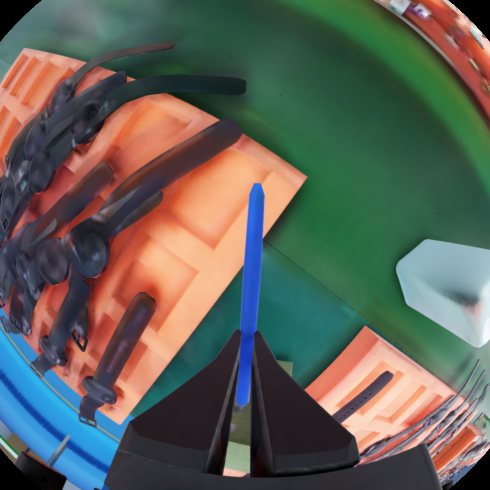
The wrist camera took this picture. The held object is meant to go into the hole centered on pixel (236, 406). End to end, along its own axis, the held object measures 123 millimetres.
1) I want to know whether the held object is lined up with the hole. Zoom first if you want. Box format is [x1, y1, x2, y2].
[190, 370, 290, 470]
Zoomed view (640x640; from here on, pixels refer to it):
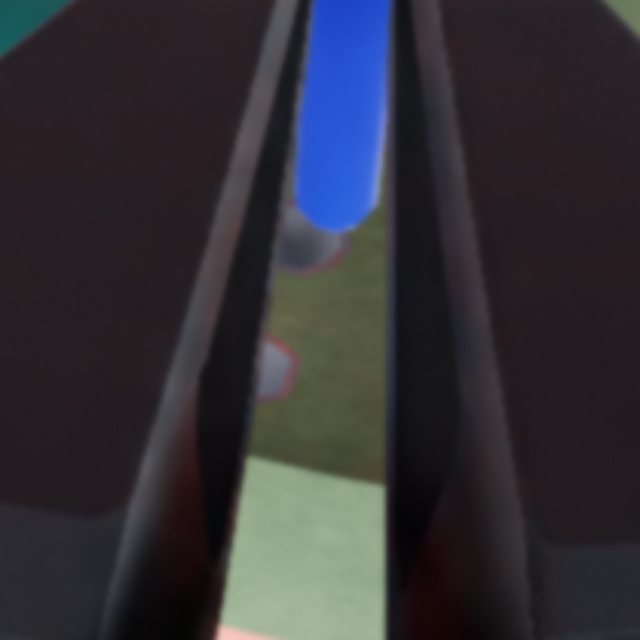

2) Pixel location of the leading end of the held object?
(334, 211)

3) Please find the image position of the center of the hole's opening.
(297, 237)

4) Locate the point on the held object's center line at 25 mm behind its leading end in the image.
(349, 32)

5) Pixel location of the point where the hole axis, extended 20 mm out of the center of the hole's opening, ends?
(308, 113)

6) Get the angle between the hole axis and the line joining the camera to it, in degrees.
40.6 degrees

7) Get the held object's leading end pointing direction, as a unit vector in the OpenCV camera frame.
[-0.06, 0.99, 0.15]

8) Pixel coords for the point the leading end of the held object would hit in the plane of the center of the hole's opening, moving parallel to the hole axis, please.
(324, 302)

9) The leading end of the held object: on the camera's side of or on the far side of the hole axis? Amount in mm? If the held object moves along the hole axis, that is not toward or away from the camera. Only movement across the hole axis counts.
Camera's side, 9 mm

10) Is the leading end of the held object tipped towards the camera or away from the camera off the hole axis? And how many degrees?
Away, 1.5 degrees
